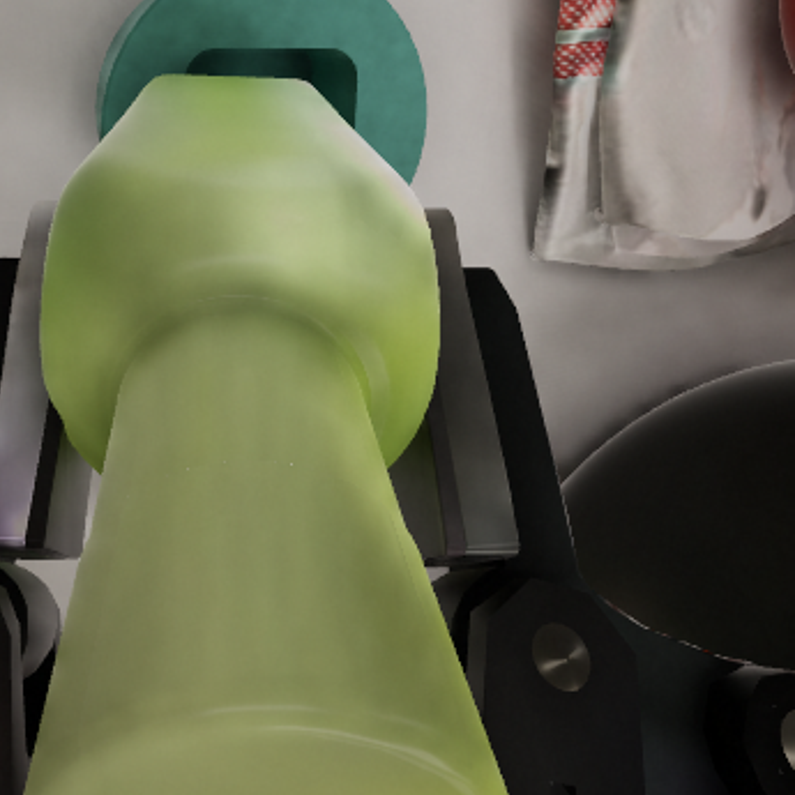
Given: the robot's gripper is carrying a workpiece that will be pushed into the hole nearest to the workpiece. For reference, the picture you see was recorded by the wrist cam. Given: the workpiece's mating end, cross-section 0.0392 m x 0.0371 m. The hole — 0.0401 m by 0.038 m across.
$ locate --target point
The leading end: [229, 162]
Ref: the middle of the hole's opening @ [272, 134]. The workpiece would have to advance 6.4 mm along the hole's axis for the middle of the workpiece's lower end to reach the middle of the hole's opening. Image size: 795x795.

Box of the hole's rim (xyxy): [183, 46, 360, 219]
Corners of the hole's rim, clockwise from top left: [183, 49], [360, 46], [349, 209], [186, 219]
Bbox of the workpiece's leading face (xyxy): [138, 72, 327, 243]
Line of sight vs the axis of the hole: 19 deg
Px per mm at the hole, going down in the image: 4.4
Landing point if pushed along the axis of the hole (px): [222, 156]
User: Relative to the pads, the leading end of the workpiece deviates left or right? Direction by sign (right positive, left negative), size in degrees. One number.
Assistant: 0
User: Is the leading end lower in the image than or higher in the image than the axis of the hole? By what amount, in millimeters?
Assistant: Lower, 4.7 mm
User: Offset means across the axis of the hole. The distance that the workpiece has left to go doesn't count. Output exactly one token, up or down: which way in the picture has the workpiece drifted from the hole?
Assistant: down
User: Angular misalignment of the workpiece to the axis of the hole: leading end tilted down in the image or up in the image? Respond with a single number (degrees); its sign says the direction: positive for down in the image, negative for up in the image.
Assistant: -3
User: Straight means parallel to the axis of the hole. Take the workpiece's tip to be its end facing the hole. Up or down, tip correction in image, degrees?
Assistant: Down 3°
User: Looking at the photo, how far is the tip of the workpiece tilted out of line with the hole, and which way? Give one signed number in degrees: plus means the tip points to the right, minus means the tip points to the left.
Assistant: 12°
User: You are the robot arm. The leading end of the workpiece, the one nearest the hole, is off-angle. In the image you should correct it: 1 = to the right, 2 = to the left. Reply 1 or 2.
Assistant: 2
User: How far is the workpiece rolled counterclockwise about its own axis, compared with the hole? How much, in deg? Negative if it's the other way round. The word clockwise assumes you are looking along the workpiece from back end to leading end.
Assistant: -2
